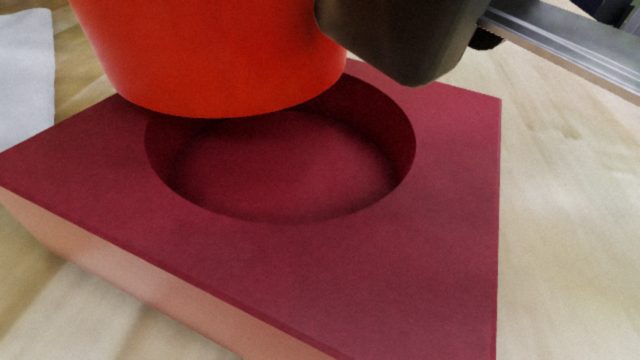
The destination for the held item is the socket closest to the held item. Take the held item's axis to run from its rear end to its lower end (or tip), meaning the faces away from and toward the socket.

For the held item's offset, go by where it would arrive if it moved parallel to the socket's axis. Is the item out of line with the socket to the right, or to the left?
left

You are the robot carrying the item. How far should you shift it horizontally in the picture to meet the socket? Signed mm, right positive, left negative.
+14.3 mm

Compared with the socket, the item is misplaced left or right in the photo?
Left

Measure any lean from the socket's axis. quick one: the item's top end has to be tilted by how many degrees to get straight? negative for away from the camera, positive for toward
+2.7°

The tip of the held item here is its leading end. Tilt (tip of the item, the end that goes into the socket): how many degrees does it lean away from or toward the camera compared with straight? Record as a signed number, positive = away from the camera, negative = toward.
-2.7°

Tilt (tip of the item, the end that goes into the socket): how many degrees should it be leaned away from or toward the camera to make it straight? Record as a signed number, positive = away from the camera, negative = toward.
2.7°

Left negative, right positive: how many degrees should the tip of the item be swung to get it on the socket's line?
-2.6°

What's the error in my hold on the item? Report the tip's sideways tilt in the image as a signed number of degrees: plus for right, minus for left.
2.6°

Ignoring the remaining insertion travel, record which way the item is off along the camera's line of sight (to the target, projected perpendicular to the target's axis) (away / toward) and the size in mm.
Away, 25.5 mm

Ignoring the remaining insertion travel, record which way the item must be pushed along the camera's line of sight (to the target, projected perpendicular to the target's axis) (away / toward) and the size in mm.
Toward, 25.5 mm
